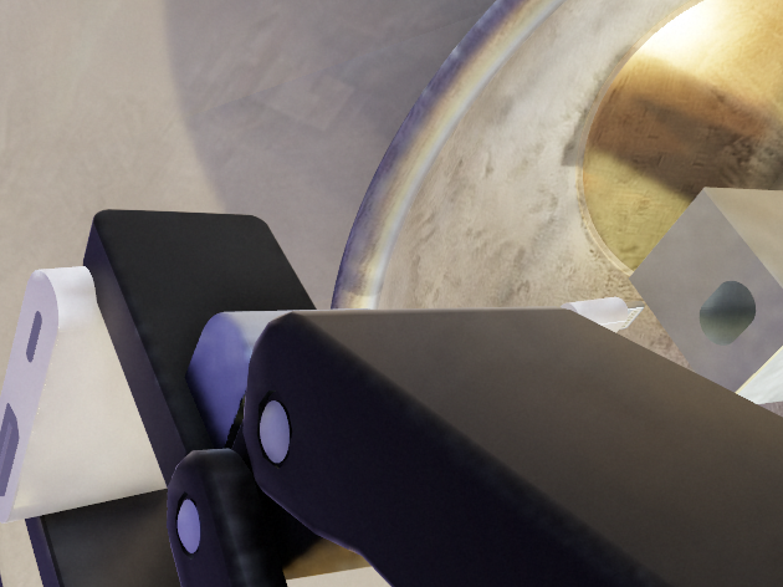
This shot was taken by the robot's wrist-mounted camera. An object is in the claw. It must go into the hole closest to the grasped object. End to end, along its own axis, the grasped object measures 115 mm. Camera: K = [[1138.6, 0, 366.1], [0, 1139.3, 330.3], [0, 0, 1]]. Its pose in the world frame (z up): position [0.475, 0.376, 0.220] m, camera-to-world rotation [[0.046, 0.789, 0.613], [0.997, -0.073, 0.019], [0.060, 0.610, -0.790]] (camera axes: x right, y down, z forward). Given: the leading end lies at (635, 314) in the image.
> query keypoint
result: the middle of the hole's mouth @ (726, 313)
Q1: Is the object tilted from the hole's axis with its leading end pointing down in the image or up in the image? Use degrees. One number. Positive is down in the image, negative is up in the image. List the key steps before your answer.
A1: Leading end at (635, 314)
50 mm back along its center line: (430, 345)
If it were straight, that would be at (416, 325)
The difference has a component of 20.2 px down in the image
At about 6.54 px/mm, that's 20.2 / 6.54 = 3.1 mm
Its rear end leans asin(3.1 / 50) = 4° that way, so its leading end points up in the image
=> -4
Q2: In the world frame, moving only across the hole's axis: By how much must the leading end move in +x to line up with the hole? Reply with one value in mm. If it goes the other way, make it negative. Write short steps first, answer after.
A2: Move down in the image ≈ 0.7 mm, along [0.79, -0.02, 0.61]
Move away from the camera ≈ -3.5 mm, along [0.49, -0.57, -0.66]
x: 0.7 × 0.79 + -3.5 × 0.49 = -1.2 mm
=> -1.2
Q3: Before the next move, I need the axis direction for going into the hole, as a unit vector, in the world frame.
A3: [0.36, 0.82, -0.44]
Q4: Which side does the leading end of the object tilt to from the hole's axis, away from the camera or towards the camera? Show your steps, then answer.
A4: Leading end at (635, 314)
50 mm back along its center line: (430, 345)
If it were straight, that would be at (416, 325)
The difference has a component of 11.8 px towards the camera
At about 4.09 px/mm, that's 11.8 / 4.09 = 2.9 mm
Its rear end leans asin(2.9 / 50) = 3° that way, so its leading end points away from the camera
=> Away
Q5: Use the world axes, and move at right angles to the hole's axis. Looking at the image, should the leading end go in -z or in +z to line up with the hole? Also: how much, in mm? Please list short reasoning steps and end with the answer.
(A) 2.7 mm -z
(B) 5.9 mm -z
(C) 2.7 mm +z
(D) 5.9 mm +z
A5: Move down in the image ≈ 0.7 mm, along [0.79, -0.02, 0.61]
Move away from the camera ≈ -3.5 mm, along [0.49, -0.57, -0.66]
z: 0.7 × 0.61 + -3.5 × -0.66 = 2.7 mm
=> C
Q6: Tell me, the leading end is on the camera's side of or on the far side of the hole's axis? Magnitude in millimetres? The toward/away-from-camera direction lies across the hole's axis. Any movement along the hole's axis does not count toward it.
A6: 3.5 mm to the far side
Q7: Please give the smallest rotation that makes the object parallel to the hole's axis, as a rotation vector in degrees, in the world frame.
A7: [4, -2, 0]
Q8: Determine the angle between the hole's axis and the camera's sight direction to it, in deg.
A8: 37
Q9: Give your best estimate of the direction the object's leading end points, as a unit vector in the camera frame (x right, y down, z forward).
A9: [0.77, -0.10, 0.63]
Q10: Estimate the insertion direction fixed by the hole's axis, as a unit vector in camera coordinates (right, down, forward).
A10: [0.81, -0.04, 0.59]
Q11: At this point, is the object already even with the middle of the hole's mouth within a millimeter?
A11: No
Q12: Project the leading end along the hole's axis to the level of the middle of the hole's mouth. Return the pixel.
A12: (711, 310)
